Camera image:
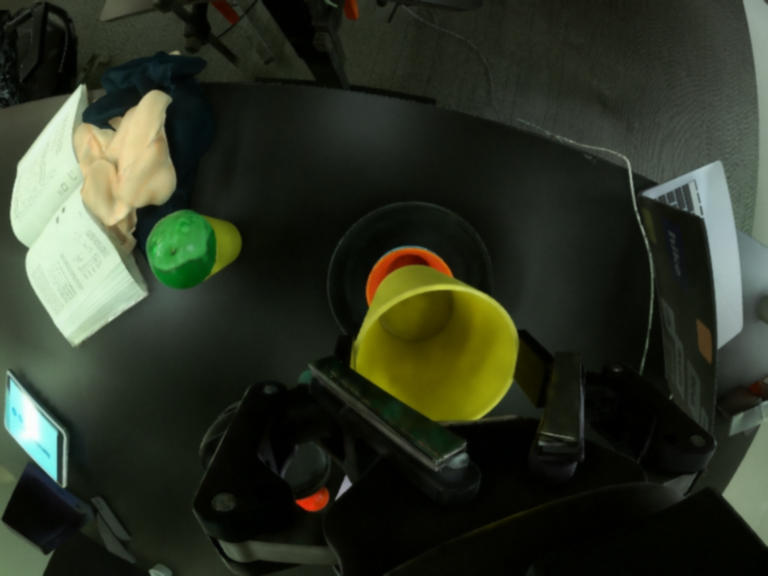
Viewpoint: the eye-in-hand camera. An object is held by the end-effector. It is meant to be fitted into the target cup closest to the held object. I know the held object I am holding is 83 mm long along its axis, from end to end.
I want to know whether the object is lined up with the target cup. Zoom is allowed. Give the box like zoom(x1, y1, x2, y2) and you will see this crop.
zoom(300, 200, 540, 440)
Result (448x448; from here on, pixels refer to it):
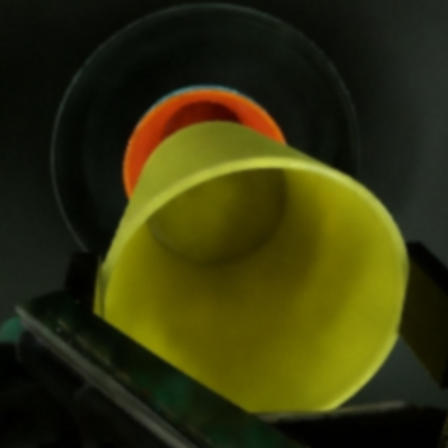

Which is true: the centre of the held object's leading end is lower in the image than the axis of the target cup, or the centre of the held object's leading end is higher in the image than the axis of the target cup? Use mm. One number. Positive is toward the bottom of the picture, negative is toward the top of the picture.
-7.6

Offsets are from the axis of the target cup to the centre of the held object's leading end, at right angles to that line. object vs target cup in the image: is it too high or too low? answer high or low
high

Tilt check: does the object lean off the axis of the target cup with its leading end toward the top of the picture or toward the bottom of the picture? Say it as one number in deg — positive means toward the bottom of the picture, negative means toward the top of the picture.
-6

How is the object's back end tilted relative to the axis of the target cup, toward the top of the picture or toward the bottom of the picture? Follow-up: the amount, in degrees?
6° down

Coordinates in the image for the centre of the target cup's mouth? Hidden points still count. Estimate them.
(207,173)

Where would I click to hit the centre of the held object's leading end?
(214,195)

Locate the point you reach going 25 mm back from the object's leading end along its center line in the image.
(224,222)

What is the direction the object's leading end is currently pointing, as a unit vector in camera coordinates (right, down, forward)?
[-0.05, -0.30, 0.95]

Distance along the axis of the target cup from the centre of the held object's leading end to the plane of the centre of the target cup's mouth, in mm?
Unclear when looking along the axis: about 65 to 96 mm. A side view would settle it.

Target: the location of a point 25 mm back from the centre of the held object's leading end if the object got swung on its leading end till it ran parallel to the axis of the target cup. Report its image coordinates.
(216,214)

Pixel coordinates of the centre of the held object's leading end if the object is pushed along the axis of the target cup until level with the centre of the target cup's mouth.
(209,157)

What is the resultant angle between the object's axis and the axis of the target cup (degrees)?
8
